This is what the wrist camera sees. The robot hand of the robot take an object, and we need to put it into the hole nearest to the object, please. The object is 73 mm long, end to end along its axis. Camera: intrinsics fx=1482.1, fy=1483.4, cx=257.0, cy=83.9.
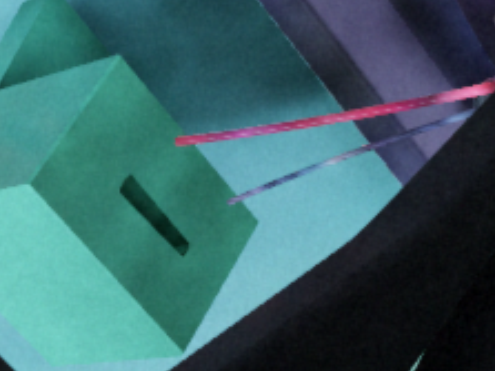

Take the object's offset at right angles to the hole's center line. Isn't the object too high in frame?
Yes
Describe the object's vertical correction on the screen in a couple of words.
Move it down
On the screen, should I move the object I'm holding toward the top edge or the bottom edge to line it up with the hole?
bottom
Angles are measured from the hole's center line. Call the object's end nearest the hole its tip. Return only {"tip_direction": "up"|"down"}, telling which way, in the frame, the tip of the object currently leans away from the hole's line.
{"tip_direction": "down"}
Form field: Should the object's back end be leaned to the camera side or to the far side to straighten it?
The back end should be leaned 2.9° to the camera side.
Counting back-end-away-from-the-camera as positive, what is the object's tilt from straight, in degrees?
2.9 degrees
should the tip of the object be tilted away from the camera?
yes
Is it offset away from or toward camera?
Toward
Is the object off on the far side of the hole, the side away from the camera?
No
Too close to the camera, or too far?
Too close.
